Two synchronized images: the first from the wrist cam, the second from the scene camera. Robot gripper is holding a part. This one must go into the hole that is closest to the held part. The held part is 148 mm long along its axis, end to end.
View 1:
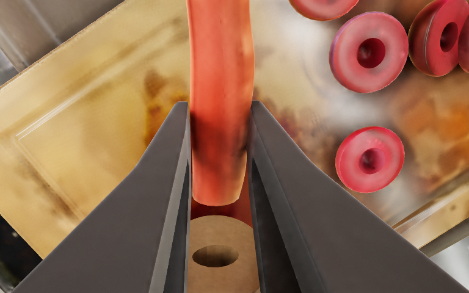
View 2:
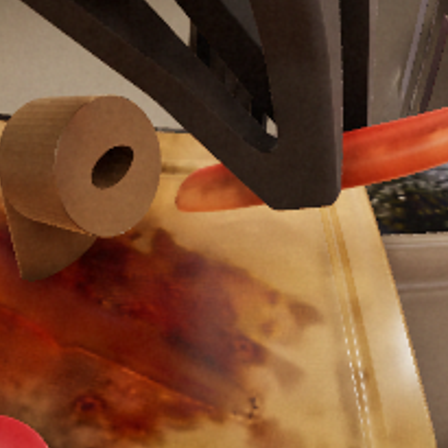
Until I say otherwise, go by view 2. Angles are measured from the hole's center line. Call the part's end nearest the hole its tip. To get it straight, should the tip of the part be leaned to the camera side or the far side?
Lean it 7° to the camera side.
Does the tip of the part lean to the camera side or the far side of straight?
It leans to the far side, by 7°.
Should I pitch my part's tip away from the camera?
No.
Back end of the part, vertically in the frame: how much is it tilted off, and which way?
12°, up
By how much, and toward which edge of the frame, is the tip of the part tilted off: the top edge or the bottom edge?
12° toward the bottom edge
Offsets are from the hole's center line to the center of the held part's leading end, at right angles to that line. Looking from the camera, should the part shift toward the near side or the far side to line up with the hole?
Near side
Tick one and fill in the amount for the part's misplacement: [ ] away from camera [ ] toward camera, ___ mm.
Away from camera, 2.6 mm
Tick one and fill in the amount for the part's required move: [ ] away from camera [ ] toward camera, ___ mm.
Toward camera, 2.6 mm
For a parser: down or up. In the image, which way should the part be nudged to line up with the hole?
up
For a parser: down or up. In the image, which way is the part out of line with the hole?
down
